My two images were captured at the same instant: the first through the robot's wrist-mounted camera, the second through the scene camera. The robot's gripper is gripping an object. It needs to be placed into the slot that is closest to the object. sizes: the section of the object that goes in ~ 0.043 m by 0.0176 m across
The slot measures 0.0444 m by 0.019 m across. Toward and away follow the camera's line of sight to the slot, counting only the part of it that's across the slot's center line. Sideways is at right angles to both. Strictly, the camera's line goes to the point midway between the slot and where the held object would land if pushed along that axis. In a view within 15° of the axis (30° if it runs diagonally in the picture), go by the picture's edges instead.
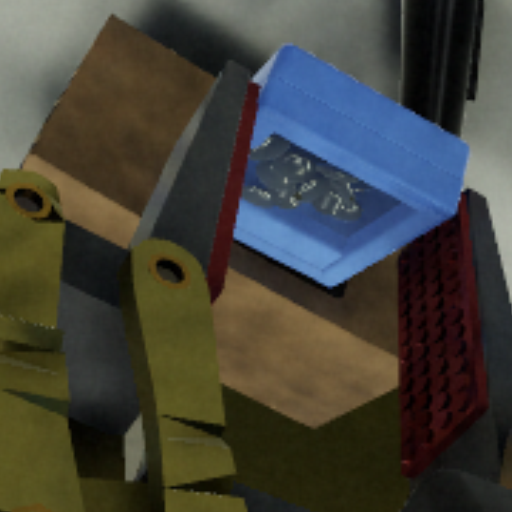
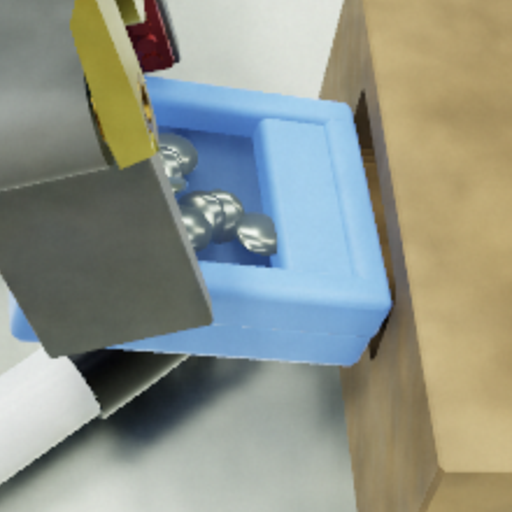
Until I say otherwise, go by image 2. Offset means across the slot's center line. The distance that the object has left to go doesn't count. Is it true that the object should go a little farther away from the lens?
Yes

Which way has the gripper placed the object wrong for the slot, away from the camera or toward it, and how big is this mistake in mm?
Toward the camera, 4 mm.

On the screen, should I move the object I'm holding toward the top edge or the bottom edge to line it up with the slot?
top

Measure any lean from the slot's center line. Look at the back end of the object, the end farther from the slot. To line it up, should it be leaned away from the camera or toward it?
Away

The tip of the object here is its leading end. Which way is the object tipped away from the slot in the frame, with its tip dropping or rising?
dropping
